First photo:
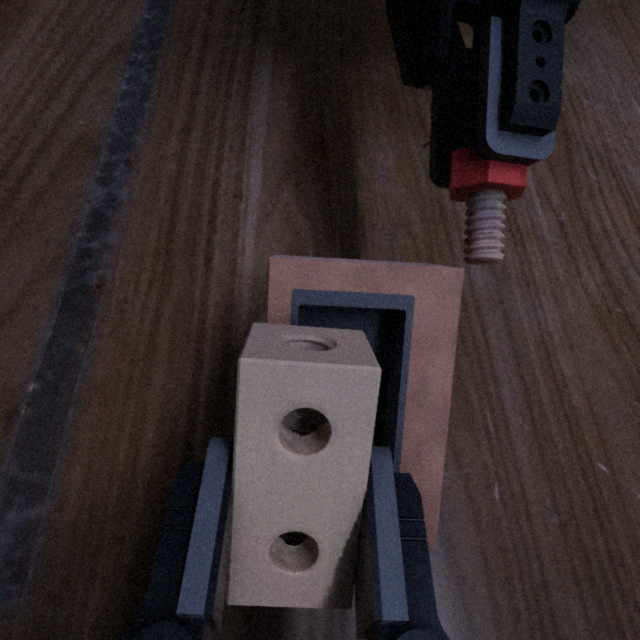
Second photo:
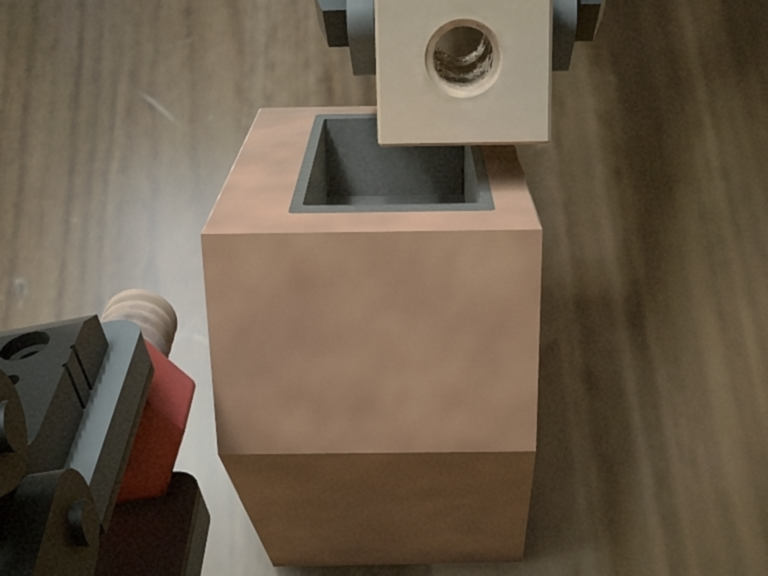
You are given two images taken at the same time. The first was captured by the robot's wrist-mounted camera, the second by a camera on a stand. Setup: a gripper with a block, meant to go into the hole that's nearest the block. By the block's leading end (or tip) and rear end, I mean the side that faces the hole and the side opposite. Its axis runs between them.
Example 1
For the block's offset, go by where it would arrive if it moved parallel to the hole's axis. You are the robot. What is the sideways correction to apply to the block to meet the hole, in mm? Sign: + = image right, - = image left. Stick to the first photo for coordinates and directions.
+13.9 mm
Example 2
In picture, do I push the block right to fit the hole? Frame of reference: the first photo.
Yes
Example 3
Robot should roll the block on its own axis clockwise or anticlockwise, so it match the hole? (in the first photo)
anticlockwise
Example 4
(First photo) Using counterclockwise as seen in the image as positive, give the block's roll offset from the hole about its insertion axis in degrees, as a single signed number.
-2
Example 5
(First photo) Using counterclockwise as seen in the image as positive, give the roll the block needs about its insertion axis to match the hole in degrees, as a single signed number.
2
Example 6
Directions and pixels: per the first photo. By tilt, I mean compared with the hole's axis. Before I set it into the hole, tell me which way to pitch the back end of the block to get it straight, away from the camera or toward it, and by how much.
Toward the camera by 5°
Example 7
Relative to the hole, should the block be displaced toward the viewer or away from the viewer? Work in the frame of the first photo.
Toward the viewer
